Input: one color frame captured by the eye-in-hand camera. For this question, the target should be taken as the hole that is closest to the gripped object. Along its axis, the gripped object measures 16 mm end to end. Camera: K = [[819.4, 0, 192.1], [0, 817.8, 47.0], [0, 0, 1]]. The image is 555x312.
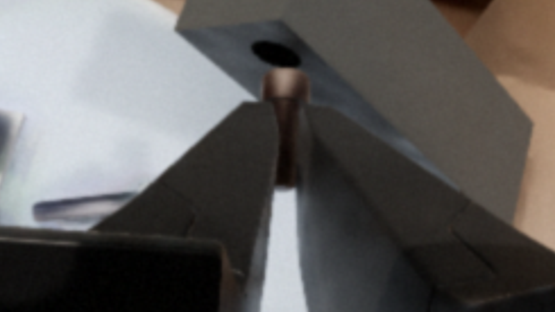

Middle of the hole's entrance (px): (276, 55)
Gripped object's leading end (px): (286, 75)
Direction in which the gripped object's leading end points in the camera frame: [0.09, -0.91, 0.40]
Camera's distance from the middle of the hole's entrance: 11.8 cm
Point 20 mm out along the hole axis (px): (229, 181)
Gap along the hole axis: 2.7 mm
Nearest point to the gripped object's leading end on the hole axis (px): (270, 70)
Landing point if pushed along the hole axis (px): (292, 59)
